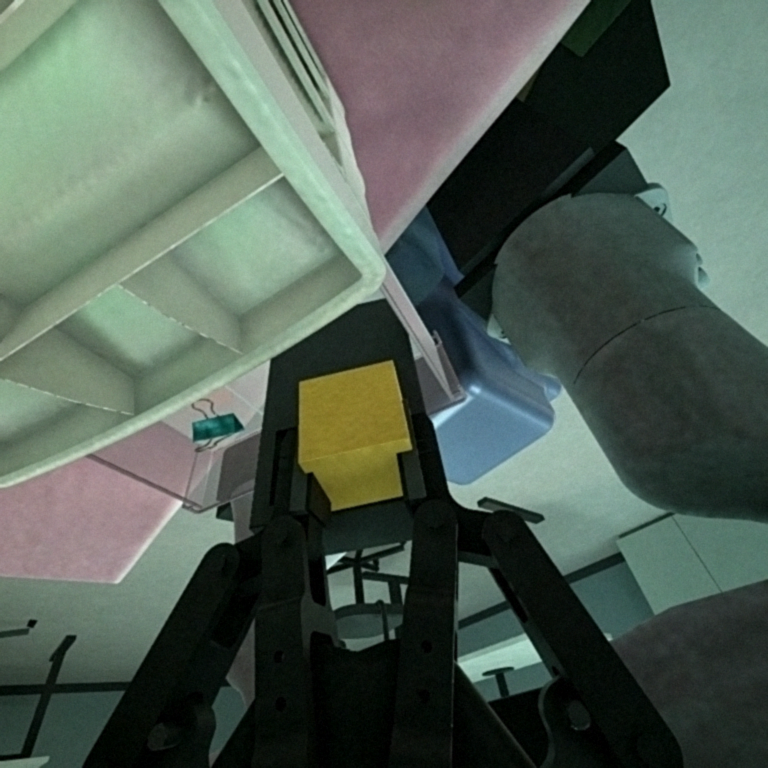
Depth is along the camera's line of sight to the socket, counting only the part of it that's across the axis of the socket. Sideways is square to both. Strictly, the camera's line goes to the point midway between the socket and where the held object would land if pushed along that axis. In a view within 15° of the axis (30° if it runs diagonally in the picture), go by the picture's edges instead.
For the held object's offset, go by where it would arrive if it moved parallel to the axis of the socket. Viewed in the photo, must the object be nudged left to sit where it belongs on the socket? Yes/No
Yes

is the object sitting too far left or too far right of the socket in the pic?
too far right

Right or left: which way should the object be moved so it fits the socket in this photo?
left

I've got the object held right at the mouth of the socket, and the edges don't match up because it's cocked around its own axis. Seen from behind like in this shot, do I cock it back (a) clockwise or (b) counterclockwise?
a

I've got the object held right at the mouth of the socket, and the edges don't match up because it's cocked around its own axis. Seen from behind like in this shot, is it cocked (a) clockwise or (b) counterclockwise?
b

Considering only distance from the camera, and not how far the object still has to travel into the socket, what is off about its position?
It is too close to the camera

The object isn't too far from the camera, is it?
No, it isn't.

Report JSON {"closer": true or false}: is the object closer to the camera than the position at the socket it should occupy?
{"closer": true}

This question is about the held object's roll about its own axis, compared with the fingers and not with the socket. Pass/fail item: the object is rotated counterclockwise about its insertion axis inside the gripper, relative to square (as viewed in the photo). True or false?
True

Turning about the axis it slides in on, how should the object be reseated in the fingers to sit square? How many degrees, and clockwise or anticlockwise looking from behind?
5.9 degrees clockwise

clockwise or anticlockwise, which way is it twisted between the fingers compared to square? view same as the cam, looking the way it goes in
anticlockwise
